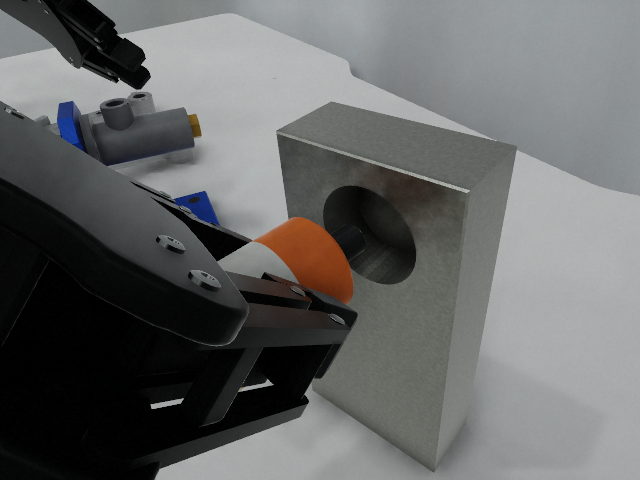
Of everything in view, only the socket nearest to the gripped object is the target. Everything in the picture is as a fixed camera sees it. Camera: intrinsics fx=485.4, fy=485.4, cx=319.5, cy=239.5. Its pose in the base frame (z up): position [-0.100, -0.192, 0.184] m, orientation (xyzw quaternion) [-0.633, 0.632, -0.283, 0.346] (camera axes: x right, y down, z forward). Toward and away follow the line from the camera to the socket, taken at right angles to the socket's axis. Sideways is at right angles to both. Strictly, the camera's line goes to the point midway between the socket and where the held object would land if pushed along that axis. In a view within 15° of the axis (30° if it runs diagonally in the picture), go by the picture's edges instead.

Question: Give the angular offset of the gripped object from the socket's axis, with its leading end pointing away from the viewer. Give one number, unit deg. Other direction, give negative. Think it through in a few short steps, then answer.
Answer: If it were straight, the gripped object would be seen about 51° from end-on
It's seen about 57° from end-on
Its rear end leans 57 - 51 = 6° away from the viewer, so its leading end points toward the viewer
=> -6
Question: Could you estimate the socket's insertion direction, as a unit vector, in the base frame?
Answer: [0.79, -0.61, 0.00]
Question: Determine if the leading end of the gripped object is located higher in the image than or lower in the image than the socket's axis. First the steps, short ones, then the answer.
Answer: Leading end at (355, 236), socket at (366, 237)
Gap along the axis ≈ 4.6 mm
Pushed straight in, it lands at (365, 228)
Its miss has a component of 7.2 px toward the top of the picture
Scale that way ≈ 3.51 px/mm
Offset = 7.2 / 3.51 = 2.1 mm
=> higher
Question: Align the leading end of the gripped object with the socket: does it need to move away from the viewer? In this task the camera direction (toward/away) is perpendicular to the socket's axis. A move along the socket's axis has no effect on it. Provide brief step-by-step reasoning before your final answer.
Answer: Leading end at (355, 236), socket at (366, 237)
Gap along the axis ≈ 4.6 mm
Pushed straight in, it lands at (365, 228)
Its miss has a component of 4.1 px toward the viewer
Scale that way ≈ 2.27 px/mm
Offset = 4.1 / 2.27 = 1.8 mm
=> yes
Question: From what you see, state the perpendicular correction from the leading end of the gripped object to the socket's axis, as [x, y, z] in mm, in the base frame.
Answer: [-0.3, -0.4, -2.7]
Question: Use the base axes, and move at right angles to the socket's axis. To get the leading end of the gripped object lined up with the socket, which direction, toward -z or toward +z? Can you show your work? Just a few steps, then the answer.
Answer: Move toward the bottom of the picture ≈ 2.1 mm, along [-0.48, -0.61, -0.63]
Move away from the viewer ≈ 1.8 mm, along [0.39, 0.50, -0.78]
z: 2.1 × -0.63 + 1.8 × -0.78 = -2.7 mm
=> -z
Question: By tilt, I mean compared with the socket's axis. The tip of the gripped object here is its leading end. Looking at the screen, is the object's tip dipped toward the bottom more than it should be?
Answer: Yes
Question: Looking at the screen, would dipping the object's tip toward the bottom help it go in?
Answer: No
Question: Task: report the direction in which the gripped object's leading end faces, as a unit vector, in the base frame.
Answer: [0.70, -0.71, 0.03]
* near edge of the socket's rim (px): (397, 211)
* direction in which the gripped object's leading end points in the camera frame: [0.74, -0.47, 0.49]
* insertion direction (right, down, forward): [0.64, -0.50, 0.58]
